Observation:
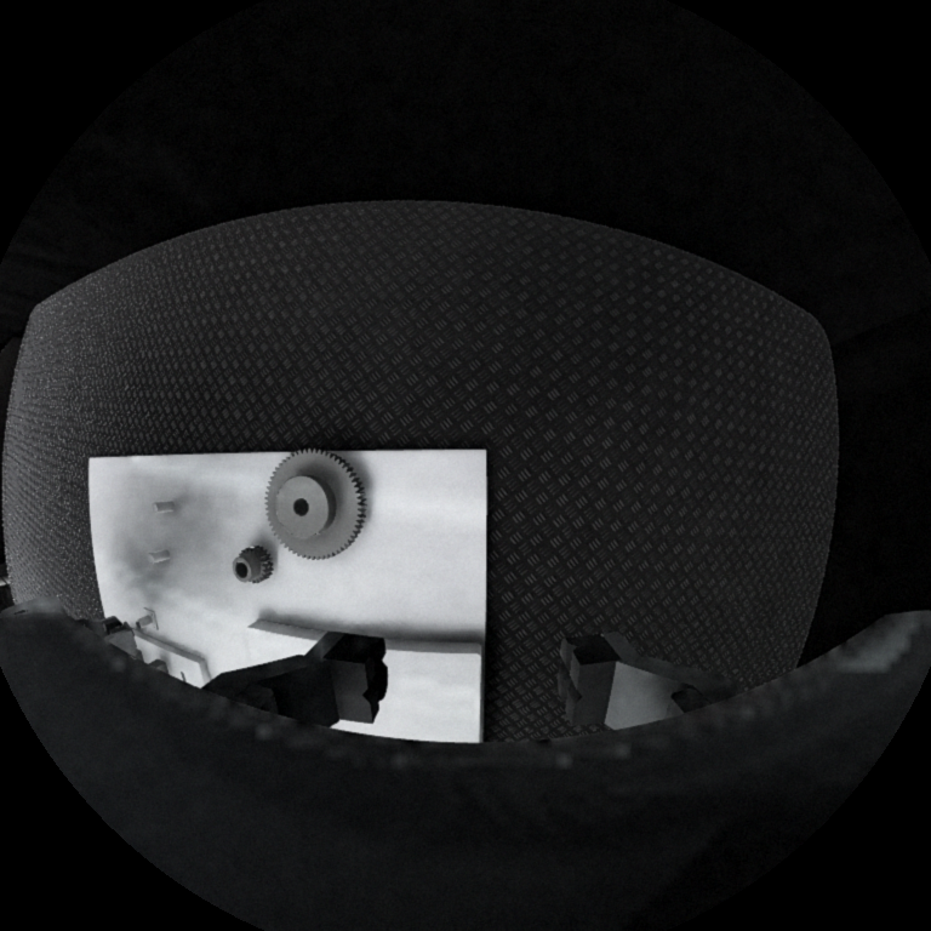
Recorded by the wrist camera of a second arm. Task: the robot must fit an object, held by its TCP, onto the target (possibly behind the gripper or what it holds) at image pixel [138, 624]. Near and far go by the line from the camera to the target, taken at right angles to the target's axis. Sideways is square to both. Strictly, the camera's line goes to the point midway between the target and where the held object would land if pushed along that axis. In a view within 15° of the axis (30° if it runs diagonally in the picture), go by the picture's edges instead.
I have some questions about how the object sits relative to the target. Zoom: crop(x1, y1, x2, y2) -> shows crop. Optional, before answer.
crop(60, 560, 190, 690)
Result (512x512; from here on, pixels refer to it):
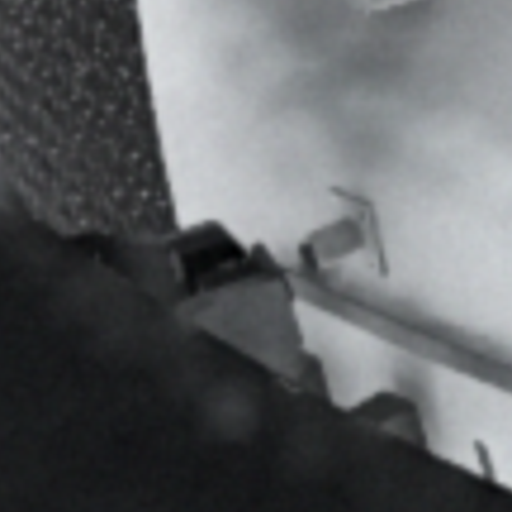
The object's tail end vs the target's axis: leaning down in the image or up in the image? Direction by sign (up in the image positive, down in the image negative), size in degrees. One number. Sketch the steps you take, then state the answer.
Leading end at (276, 271)
10 mm back along its center line: (243, 292)
If it were straight, that would be at (244, 285)
The difference has a component of 6.1 px down in the image
At about 4.99 px/mm, that's 6.1 / 4.99 = 1.2 mm
Its tail end leans asin(1.2 / 10) = 7° that way, so its leading end points up in the image
Answer: -7
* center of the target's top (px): (307, 253)
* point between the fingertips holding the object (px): (268, 280)
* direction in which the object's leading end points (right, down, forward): [0.26, -0.22, 0.94]
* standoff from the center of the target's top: 11.1 mm
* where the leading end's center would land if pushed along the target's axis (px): (312, 256)
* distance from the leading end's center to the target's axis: 1.9 mm
